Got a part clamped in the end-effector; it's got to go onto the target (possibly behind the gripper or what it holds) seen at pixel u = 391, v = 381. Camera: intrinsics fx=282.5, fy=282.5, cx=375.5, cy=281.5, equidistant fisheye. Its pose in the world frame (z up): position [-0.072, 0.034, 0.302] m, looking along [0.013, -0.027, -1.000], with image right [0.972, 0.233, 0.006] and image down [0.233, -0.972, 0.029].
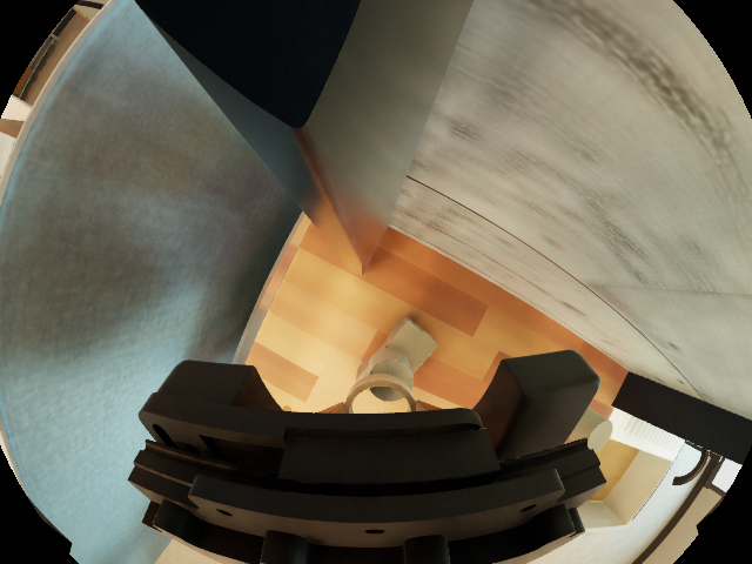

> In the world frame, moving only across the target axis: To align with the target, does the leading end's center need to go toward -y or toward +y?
+y
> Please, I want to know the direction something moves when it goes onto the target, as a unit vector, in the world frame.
[0.00, 0.00, -1.00]
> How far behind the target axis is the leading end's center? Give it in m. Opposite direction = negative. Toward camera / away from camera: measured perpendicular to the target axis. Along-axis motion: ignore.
0.010
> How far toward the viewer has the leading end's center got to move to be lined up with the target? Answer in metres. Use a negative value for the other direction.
0.010
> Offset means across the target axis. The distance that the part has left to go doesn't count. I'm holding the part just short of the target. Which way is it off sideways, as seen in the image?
Left.
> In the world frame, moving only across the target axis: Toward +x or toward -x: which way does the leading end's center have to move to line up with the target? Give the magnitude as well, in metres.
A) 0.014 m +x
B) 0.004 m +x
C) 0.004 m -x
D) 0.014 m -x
B
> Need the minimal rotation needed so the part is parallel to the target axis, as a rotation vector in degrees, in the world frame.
[6, 2, 0]
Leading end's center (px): (380, 405)
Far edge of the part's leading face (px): (383, 435)
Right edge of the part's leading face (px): (414, 402)
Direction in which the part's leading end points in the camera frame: [0.01, 0.09, 1.00]
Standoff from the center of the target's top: 0.012 m
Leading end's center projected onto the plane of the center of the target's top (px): (379, 397)
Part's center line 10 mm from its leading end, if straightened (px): (380, 413)
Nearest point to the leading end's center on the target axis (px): (392, 388)
